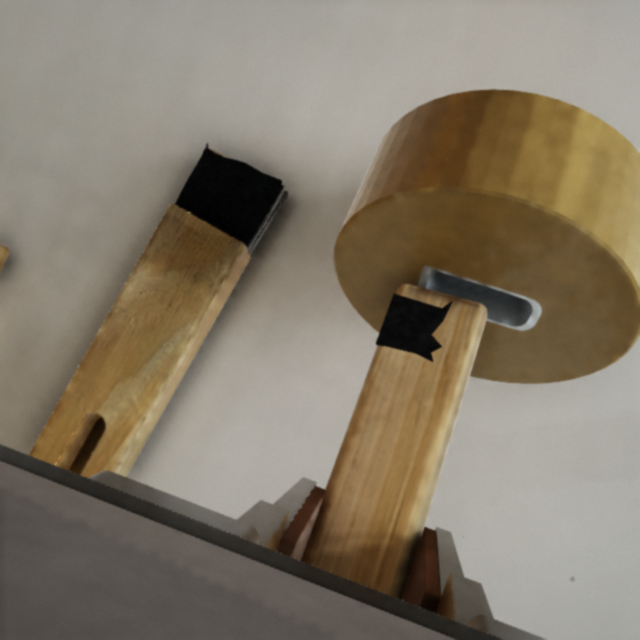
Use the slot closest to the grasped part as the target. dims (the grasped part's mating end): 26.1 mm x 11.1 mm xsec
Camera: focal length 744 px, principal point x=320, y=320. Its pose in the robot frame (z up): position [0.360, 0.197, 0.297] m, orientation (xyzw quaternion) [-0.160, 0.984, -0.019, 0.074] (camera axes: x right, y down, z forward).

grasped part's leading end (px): x=443, y=300
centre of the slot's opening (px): x=477, y=300
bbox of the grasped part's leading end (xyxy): [399, 282, 488, 317]
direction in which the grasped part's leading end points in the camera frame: [0.34, -0.85, 0.40]
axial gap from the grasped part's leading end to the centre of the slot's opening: 2 mm
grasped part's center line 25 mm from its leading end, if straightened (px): x=418, y=374
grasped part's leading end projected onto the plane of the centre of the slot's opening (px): x=445, y=293
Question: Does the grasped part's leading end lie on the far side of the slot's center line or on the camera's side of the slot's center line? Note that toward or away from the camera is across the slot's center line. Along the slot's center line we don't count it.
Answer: far side
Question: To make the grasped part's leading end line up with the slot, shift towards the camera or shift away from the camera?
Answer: towards
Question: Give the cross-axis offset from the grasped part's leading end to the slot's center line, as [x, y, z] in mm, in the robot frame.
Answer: [-9.0, -0.7, 1.2]
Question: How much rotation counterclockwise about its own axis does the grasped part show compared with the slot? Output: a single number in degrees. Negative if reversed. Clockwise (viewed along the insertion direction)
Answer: 5.1
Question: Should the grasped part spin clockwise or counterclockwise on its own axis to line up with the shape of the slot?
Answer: clockwise
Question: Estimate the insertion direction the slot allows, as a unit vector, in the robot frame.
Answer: [0.00, -0.87, -0.49]
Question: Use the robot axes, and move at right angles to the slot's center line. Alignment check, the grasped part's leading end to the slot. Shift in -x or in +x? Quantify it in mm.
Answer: 9 mm -x
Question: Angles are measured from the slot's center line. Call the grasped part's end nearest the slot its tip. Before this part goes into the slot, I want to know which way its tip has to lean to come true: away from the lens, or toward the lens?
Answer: Away from the lens
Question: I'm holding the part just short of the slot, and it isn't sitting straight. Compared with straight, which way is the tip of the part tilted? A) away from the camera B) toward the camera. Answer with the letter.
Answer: B
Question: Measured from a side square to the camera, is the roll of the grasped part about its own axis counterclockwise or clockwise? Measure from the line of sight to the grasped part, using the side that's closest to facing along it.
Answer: counterclockwise
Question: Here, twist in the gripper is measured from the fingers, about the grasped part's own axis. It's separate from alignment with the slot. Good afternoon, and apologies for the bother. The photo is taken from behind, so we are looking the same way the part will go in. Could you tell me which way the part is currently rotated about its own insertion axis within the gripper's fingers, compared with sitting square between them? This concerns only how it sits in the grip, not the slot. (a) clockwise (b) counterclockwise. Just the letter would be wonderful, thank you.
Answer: b
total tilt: 6.2 deg
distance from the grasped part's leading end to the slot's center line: 9 mm
